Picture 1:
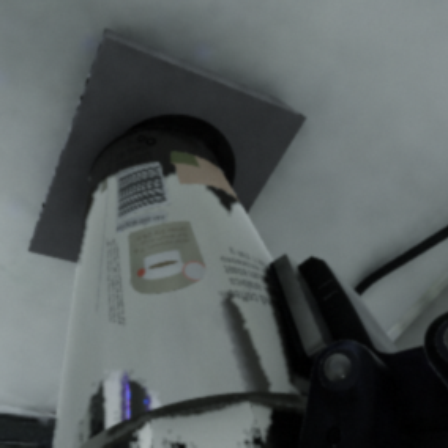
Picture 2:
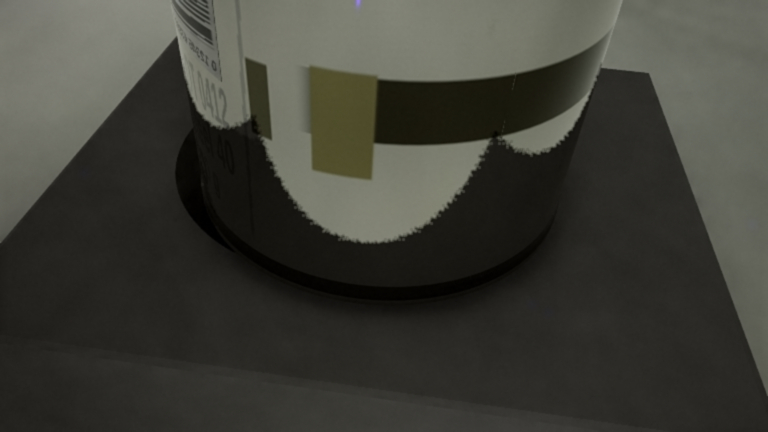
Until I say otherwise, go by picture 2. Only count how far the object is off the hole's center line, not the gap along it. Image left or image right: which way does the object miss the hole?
Image right
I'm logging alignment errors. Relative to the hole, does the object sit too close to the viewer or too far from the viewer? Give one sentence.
It sits too close to the viewer.
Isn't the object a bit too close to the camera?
Yes
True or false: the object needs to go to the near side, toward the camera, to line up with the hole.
False
